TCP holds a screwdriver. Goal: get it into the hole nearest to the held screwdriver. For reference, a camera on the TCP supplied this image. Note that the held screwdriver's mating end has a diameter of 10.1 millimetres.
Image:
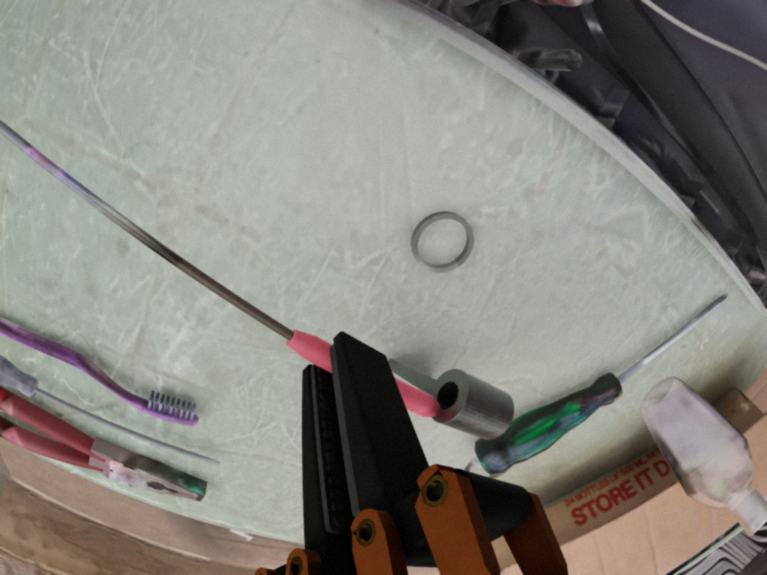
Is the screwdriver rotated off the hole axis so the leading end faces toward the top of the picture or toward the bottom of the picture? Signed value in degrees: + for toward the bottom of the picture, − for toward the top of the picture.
4
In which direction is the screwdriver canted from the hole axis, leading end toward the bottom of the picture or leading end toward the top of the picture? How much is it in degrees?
4 degrees down
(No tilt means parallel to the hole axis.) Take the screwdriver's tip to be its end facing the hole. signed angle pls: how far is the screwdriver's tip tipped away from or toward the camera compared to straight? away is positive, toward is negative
+5°
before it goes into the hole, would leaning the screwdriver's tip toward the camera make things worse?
no
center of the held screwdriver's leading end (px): [433, 409]
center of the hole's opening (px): [447, 395]
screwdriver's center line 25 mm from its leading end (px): [393, 388]
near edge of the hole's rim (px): [456, 398]
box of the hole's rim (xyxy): [437, 381, 458, 409]
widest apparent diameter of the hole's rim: 30 px
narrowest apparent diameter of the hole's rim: 19 px
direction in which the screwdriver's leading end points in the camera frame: [0.71, 0.51, 0.48]
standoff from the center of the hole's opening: 1.0 mm
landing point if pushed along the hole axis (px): [435, 410]
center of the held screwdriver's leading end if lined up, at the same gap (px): [445, 394]
